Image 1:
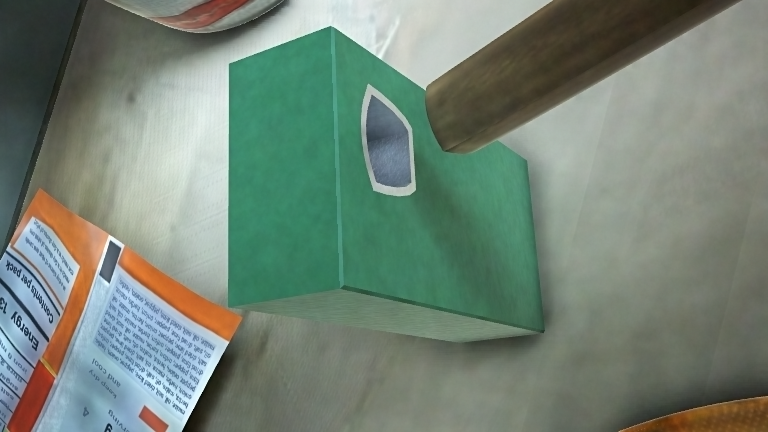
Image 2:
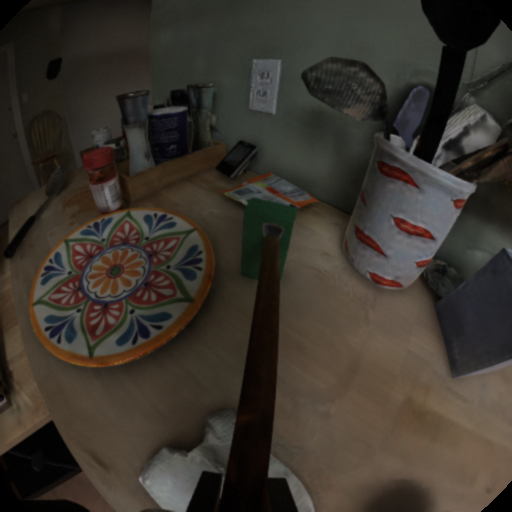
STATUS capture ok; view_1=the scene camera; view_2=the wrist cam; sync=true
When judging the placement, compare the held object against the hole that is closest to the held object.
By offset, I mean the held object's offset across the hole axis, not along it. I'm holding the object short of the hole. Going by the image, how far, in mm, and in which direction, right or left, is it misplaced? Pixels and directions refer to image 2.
2 mm, right
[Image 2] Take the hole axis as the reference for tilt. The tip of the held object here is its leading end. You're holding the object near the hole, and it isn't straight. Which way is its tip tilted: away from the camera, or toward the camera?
away
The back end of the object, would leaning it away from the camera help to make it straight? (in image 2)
Yes
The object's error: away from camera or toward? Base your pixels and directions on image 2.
Away from the camera.
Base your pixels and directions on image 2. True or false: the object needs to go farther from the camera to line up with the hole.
False
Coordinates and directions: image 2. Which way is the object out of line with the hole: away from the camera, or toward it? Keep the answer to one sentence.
It is out of line away from the camera.
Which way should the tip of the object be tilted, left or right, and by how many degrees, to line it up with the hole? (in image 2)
Right, 8 degrees
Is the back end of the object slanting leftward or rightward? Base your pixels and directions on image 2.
It slants rightward.
